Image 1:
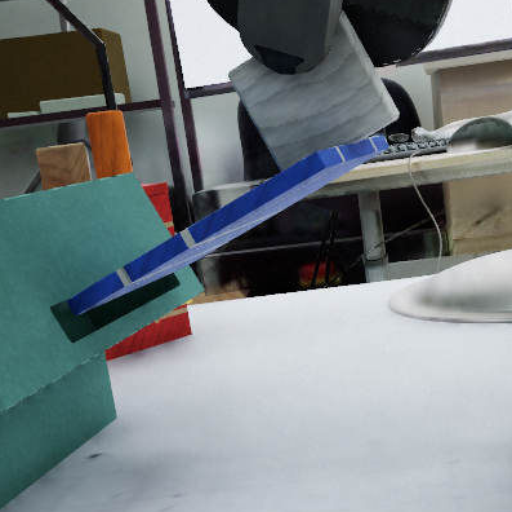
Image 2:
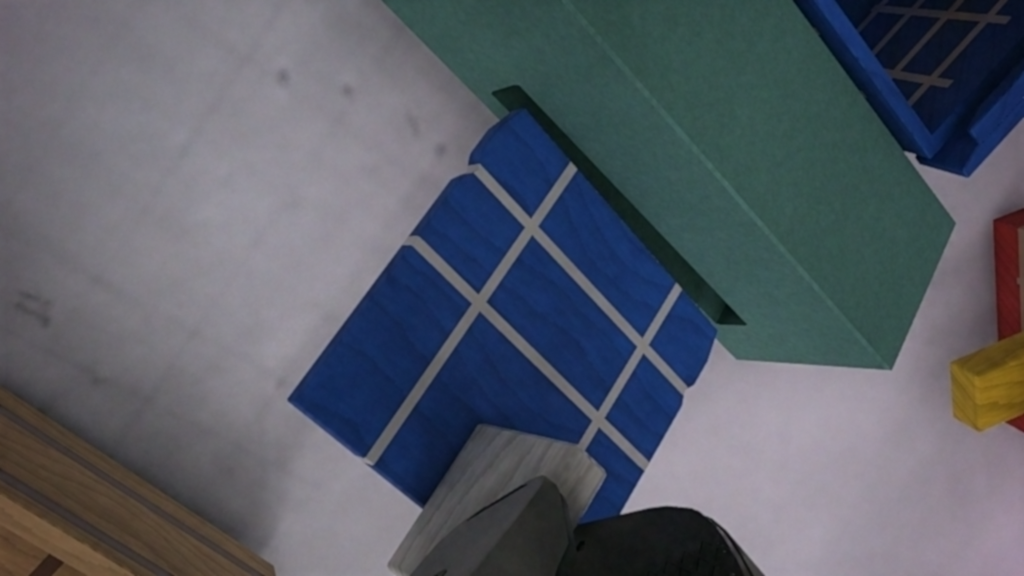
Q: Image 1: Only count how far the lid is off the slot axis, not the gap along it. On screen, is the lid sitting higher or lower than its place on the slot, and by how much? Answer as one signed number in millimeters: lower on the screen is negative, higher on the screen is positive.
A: +1.6 mm
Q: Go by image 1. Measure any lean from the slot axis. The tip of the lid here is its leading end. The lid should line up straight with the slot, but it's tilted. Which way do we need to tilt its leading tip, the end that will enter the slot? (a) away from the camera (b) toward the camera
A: b
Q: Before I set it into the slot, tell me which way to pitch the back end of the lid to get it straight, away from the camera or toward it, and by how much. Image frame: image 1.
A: Away from the camera by 3°
